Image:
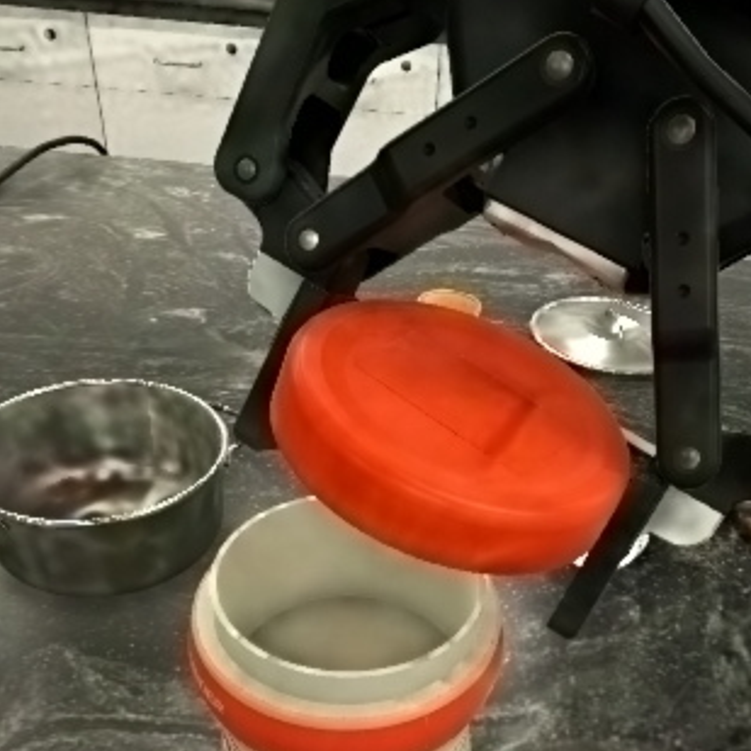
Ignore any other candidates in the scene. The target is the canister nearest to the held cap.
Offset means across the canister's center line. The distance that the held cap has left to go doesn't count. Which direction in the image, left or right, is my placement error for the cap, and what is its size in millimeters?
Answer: Right, 19.7 mm
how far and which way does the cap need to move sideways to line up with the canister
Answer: 19.7 mm left
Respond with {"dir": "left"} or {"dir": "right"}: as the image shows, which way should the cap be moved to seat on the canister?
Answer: {"dir": "left"}
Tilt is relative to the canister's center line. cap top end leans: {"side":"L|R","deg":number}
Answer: {"side":"R","deg":15}
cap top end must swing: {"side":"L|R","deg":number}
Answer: {"side":"L","deg":15}
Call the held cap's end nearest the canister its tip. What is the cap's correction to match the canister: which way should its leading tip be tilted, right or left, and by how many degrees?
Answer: Right, 15 degrees
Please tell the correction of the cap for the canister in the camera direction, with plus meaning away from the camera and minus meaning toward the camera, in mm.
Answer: +1.5 mm
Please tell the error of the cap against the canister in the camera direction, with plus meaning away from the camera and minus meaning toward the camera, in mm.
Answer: -1.5 mm
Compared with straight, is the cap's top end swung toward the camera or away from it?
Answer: The top end is swung toward the camera.
